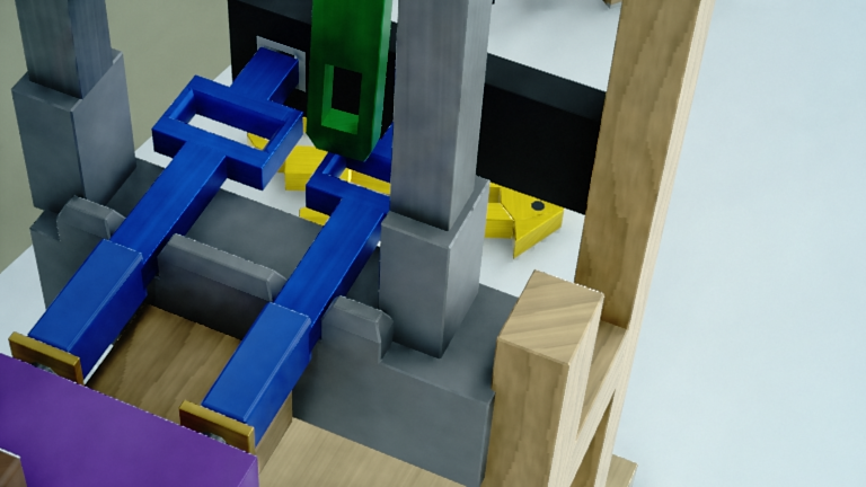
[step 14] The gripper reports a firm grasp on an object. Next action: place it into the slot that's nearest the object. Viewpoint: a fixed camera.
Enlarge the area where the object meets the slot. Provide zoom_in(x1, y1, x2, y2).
zoom_in(260, 0, 580, 320)
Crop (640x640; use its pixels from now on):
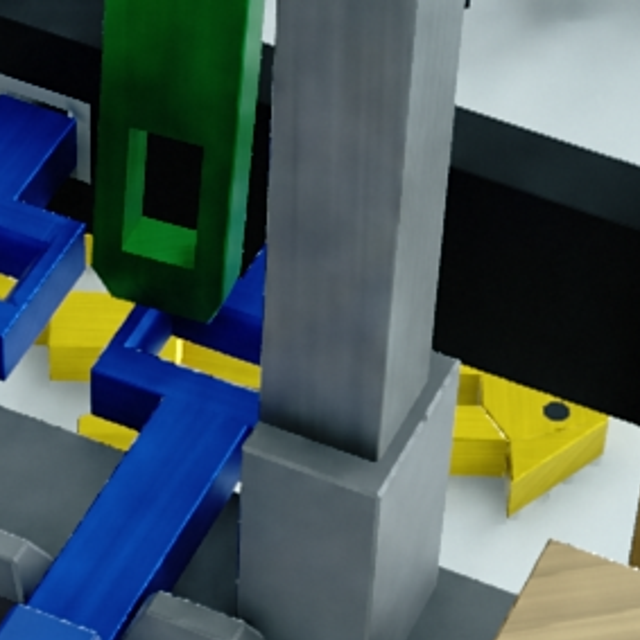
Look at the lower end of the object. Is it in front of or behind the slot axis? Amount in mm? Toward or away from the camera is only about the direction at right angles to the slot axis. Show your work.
Lower end at [162, 305], slot at [244, 350]
Gap along the axis ≈ 1.7 mm
Pushed straight in, it lands at [162, 319]
Its miss has a component of 28.6 px away from the viewer
Scale that way ≈ 8.29 px/mm
Offset = 28.6 / 8.29 = 3.4 mm
Final answer: 3.4 mm behind
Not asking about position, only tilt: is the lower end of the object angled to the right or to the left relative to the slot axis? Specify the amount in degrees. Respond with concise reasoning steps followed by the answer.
Lower end at [162, 305]
20 mm back along its center line: [176, 120]
If it were straight, that would be at [164, 133]
The difference has a component of 11.3 px to the right
At about 12.22 px/mm, that's 11.3 / 12.22 = 0.9 mm
Its rear end leans asin(0.9 / 20) = 3° that way, so its lower end points to the left
Final answer: 3° left
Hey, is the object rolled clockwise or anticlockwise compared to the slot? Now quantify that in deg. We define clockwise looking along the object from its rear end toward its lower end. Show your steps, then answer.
Across its lower end, its midline runs from [107, 290] to [218, 320]
Matched to the slot, that would run from [110, 286] to [216, 324]
So it's rolled about 6° anticlockwise
Final answer: 6° anticlockwise
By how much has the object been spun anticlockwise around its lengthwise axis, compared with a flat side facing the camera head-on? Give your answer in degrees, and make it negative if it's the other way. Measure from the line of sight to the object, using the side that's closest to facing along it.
-17
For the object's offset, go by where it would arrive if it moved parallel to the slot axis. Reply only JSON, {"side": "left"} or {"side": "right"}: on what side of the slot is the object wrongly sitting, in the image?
{"side": "left"}
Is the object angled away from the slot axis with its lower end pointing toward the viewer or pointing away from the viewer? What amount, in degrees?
5° toward
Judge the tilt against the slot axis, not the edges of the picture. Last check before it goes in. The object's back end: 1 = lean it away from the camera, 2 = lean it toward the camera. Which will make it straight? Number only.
2
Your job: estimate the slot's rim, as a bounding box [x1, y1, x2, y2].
[133, 291, 355, 410]
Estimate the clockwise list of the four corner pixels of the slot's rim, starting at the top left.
[168, 291], [355, 356], [322, 410], [133, 344]
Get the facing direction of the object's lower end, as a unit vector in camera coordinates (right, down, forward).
[-0.09, 0.73, 0.68]
